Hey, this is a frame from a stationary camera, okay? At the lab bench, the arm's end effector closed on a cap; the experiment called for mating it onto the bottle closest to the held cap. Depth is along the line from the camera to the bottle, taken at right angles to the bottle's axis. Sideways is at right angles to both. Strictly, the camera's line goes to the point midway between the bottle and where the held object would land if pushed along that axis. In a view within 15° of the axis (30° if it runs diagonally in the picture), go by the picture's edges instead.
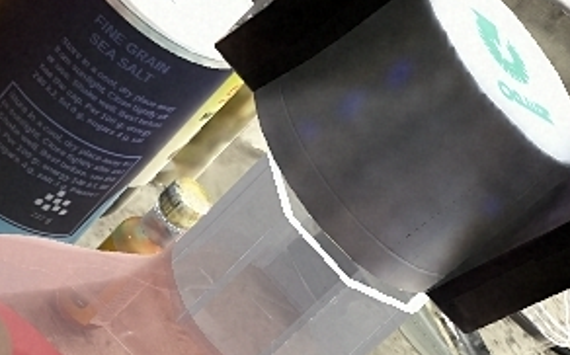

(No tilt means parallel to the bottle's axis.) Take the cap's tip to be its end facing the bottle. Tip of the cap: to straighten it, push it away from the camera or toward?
Away
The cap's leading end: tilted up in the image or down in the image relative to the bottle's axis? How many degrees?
6° up
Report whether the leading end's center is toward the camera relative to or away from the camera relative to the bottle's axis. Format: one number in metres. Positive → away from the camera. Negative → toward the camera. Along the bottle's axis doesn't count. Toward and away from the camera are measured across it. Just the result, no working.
-0.0022
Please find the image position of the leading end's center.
(350, 174)
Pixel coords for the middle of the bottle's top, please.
(355, 221)
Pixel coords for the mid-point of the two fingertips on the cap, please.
(374, 150)
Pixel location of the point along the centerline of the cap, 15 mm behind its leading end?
(448, 101)
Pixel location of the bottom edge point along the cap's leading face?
(436, 286)
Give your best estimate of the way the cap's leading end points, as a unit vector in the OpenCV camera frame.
[-0.73, 0.54, 0.42]
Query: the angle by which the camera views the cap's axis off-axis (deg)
67
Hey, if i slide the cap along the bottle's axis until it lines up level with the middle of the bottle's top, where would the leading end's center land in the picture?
(324, 200)
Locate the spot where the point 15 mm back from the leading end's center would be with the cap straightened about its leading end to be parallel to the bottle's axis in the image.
(438, 90)
